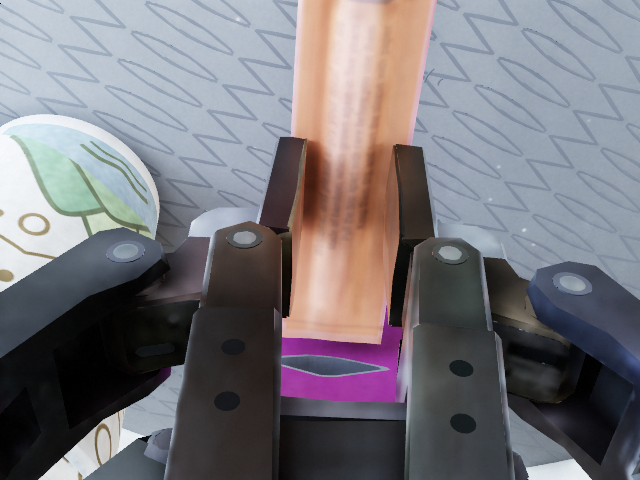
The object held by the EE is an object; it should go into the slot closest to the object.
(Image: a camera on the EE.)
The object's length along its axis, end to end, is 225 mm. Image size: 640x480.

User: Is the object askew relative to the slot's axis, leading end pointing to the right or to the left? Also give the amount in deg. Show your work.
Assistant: Leading end at (331,340)
50 mm back along its center line: (347,178)
If it were straight, that would be at (347,182)
The difference has a component of 0.2 px to the right
At about 4.53 px/mm, that's 0.2 / 4.53 = 0.0 mm
Its tail end leans asin(0.0 / 50) = 0° that way
So: 0 deg

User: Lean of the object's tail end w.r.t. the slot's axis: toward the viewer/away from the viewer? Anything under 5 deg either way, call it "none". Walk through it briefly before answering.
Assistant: If it were straight, the object would be seen about 44° from end-on
It's seen about 46° from end-on
Its tail end leans 46 - 44 = 2° away from the viewer, so its leading end points toward the viewer
So: none

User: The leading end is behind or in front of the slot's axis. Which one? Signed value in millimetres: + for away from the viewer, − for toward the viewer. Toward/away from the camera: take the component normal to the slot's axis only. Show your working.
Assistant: Leading end at (331,340), slot at (328,366)
Gap along the axis ≈ 8.4 mm
Pushed straight in, it lands at (328,361)
Its miss has a component of 4.4 px away from the viewer
Scale that way ≈ 2.81 px/mm
Offset = 4.4 / 2.81 = 1.6 mm
So: 1.6

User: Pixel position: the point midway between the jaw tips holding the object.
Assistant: (348,177)

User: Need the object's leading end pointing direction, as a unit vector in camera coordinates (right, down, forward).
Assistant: [-0.06, 0.80, 0.60]

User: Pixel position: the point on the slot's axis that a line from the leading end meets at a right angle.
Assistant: (331,344)

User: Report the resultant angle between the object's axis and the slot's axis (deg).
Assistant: 2 deg
